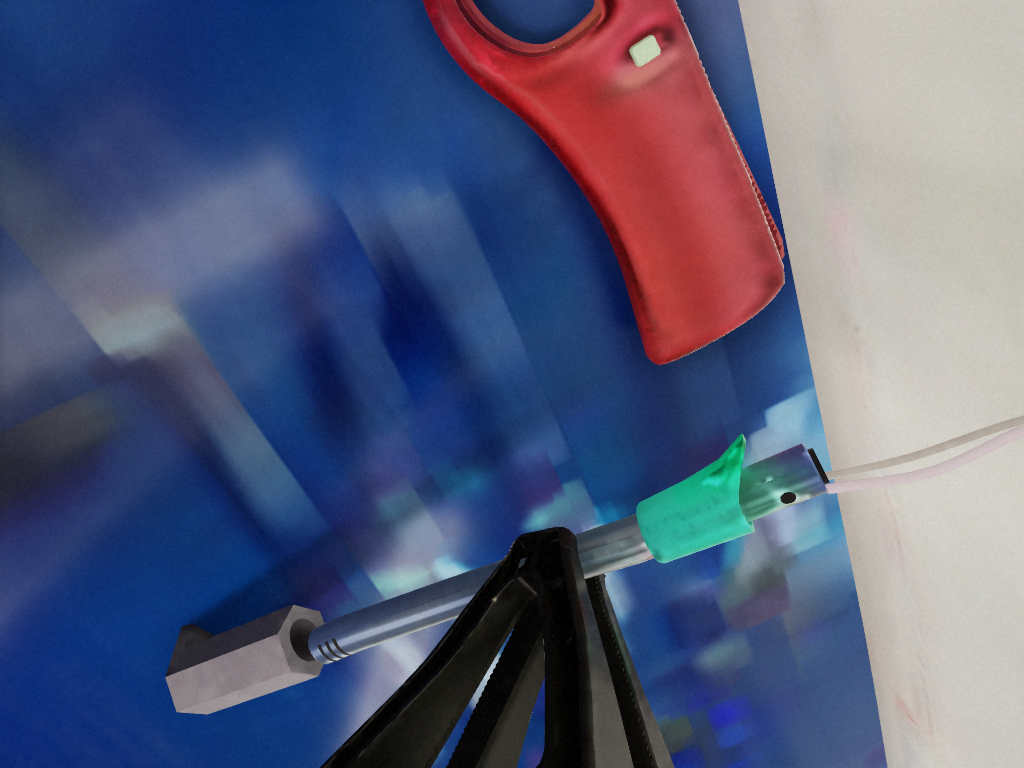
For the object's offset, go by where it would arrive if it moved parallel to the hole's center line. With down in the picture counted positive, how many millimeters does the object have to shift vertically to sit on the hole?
-2.9 mm

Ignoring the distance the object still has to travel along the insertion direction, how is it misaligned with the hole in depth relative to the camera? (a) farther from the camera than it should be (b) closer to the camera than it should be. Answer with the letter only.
b

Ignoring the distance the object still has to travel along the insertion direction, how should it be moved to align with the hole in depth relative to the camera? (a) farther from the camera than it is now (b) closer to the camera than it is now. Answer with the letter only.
a
